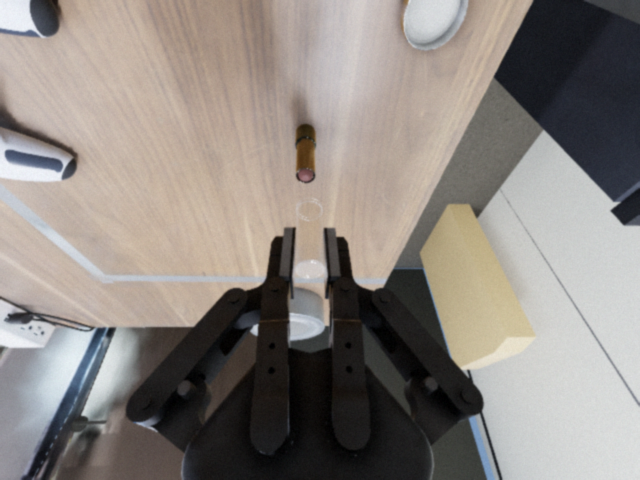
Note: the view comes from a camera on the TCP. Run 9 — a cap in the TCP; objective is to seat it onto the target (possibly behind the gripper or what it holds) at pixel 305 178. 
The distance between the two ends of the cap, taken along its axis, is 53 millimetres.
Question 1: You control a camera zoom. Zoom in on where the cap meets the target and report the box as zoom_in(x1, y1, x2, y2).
zoom_in(250, 160, 360, 270)
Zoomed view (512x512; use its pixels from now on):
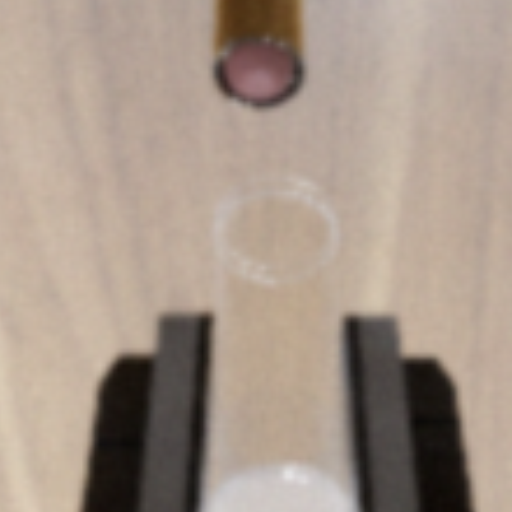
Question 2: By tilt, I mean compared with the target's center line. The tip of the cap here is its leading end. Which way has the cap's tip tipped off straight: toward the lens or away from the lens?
Away from the lens, by 4°.
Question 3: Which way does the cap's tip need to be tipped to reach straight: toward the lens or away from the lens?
Toward the lens, by 4°.
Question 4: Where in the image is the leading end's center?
(275,224)
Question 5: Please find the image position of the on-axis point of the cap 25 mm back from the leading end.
(276,347)
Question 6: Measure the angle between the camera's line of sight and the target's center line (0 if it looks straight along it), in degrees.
40 deg
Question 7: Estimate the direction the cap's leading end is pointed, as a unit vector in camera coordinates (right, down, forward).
[-0.03, -0.74, 0.67]
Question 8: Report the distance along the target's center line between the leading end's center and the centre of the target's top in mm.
31 mm
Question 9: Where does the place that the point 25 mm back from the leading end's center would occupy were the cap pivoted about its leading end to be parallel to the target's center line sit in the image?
(276,356)
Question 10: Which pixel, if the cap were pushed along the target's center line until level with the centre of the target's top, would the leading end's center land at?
(273,85)
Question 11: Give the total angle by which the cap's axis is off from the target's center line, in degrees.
4 deg
